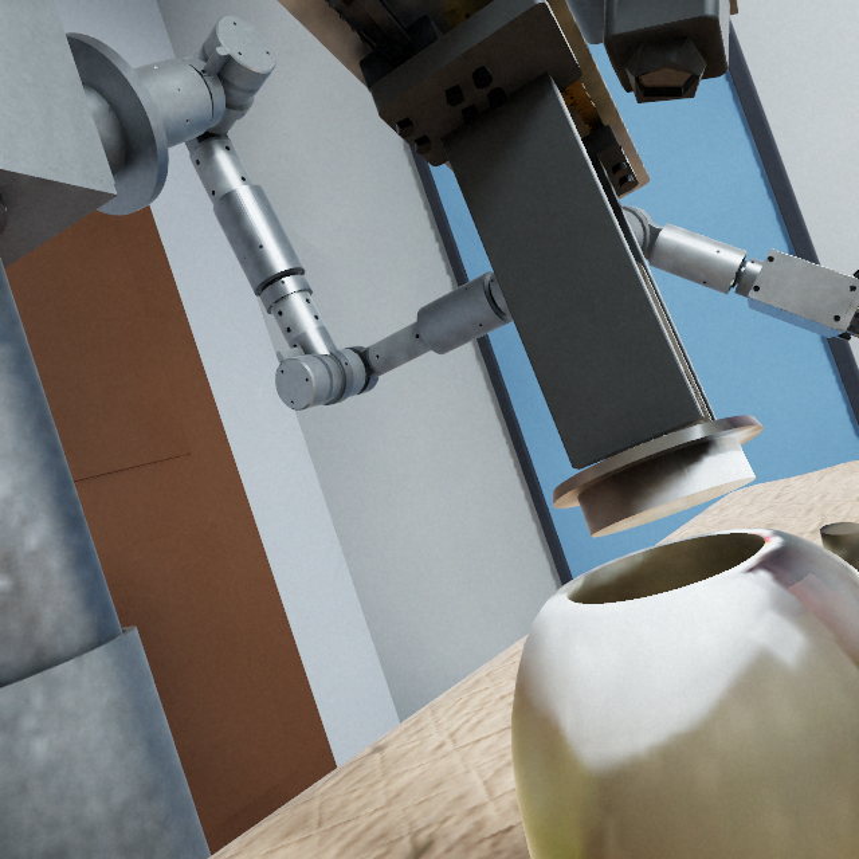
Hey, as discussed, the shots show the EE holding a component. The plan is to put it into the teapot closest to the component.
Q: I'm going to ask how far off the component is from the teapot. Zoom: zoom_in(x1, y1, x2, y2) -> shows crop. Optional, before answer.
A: zoom_in(469, 330, 859, 720)
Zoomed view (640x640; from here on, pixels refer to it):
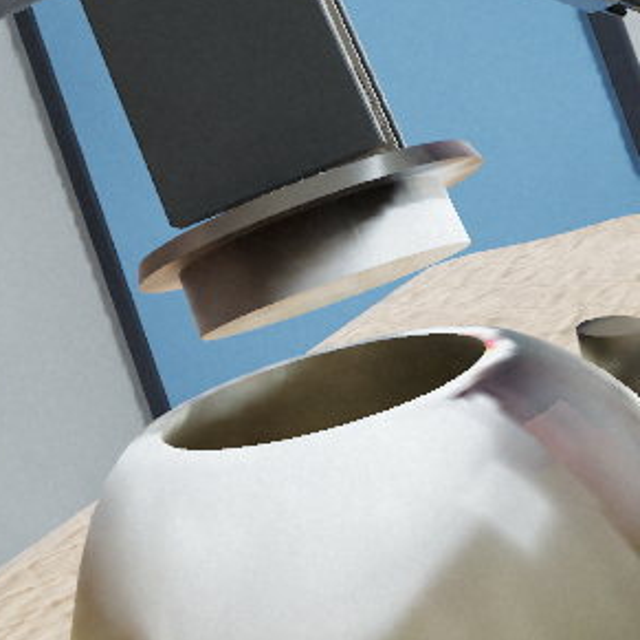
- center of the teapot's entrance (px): (317, 388)
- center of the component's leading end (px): (332, 293)
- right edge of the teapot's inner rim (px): (484, 341)
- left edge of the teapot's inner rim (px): (160, 433)
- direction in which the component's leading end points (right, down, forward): [0.31, 0.91, -0.27]
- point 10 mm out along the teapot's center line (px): (289, 310)
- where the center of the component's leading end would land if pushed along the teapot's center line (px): (356, 360)
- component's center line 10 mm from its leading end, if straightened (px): (306, 218)
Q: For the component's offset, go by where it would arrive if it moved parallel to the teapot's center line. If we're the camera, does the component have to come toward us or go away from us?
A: toward us
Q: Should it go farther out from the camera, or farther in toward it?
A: Farther in toward the camera, 9.1 mm.
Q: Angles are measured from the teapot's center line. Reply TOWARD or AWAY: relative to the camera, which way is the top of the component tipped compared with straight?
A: AWAY
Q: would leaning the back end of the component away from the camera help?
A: no
